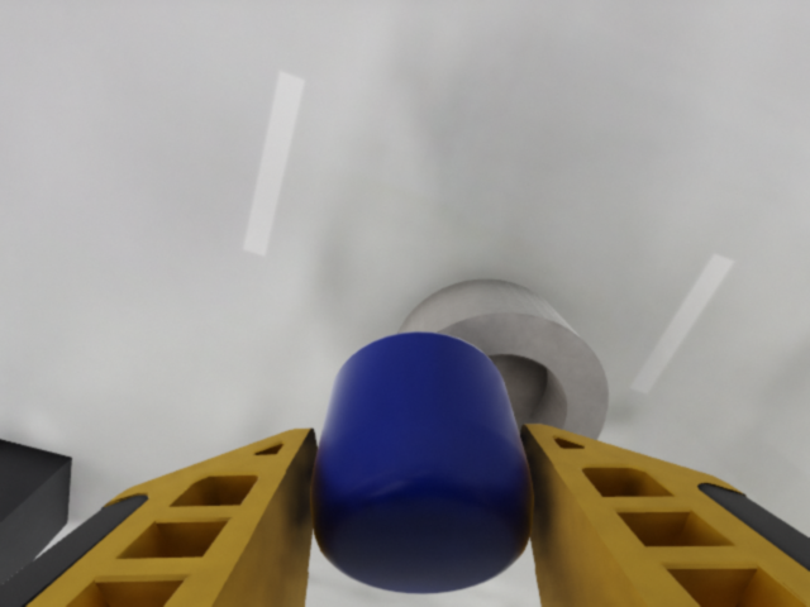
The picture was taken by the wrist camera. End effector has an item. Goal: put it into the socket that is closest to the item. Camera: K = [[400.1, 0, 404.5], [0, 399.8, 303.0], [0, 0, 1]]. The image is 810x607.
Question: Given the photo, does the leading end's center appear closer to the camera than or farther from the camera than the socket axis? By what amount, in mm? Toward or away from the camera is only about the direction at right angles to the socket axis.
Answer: Closer, 26.5 mm

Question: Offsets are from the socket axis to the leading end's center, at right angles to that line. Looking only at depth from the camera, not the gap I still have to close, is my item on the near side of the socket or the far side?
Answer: It's on the near side.

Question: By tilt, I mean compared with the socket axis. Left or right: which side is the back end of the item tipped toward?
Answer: Left

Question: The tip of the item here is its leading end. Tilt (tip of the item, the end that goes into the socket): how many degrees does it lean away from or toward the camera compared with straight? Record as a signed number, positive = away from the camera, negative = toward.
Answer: -11°

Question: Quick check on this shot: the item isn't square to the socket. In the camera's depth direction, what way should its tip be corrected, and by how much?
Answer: Away from the camera, 11°

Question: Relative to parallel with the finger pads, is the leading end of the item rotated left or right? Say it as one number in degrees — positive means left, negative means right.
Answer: 0
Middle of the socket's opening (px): (497, 415)
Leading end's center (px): (417, 396)
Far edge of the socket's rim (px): (507, 468)
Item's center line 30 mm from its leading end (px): (421, 507)
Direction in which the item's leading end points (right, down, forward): [0.01, -0.53, 0.85]
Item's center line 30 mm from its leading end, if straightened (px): (422, 486)
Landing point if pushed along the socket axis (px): (416, 358)
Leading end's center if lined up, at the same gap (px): (513, 460)
